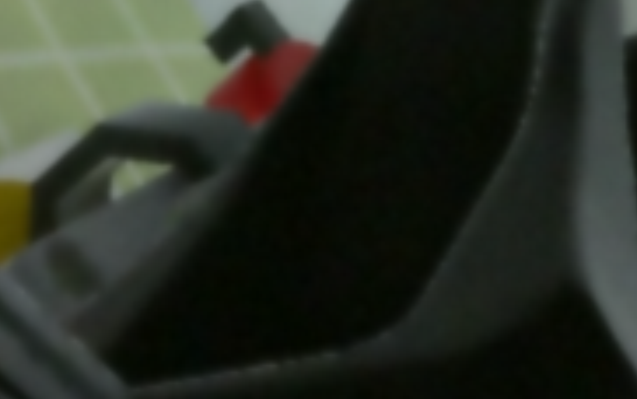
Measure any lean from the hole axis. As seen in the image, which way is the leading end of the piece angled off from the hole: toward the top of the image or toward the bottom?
top
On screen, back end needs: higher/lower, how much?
Higher, 15°
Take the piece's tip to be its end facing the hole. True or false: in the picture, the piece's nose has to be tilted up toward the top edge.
False
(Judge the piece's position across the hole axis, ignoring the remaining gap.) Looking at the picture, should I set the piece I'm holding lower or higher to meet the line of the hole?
higher
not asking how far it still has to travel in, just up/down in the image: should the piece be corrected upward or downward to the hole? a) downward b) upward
b
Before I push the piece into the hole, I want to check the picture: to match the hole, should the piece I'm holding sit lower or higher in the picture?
higher
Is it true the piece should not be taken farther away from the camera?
Yes
